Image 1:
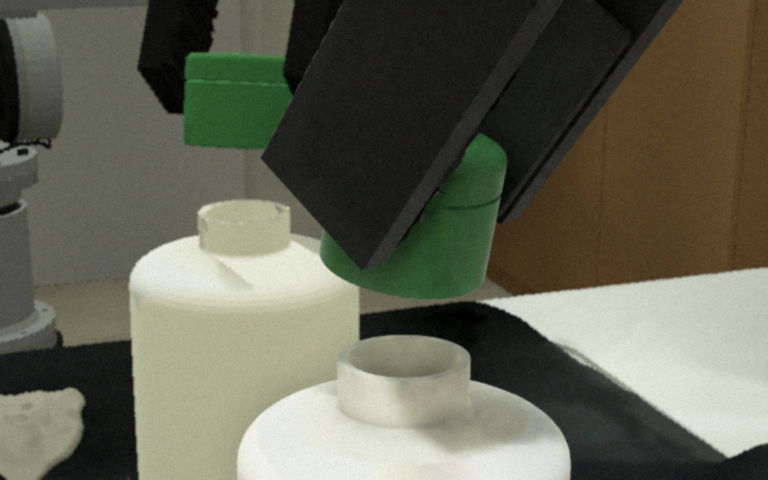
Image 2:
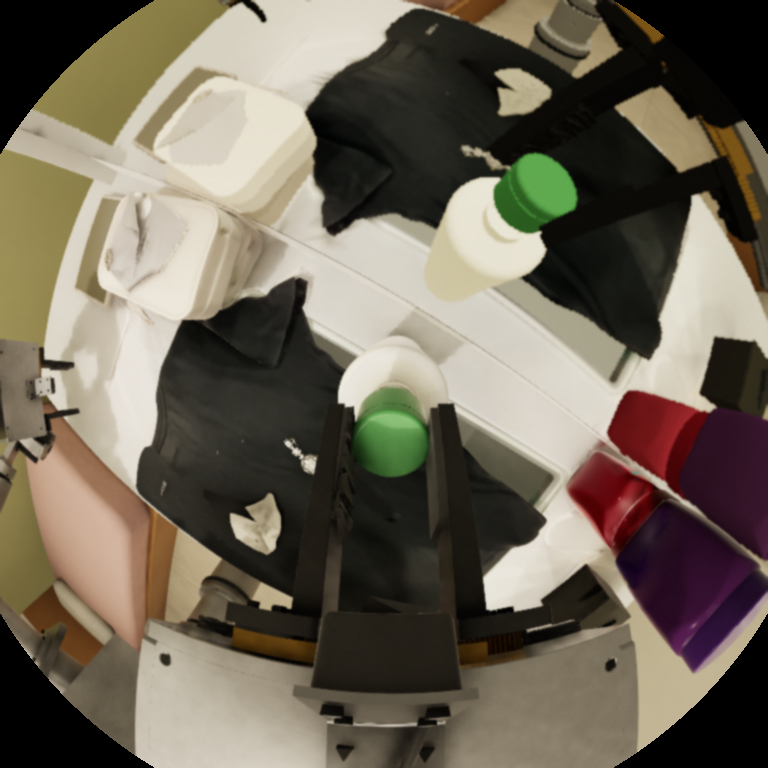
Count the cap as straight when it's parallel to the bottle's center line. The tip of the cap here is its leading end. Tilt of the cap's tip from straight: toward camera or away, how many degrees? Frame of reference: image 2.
Toward, 10°

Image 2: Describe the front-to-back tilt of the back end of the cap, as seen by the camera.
Leaning away from the camera

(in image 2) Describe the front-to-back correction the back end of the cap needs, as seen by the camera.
Leaning toward the camera
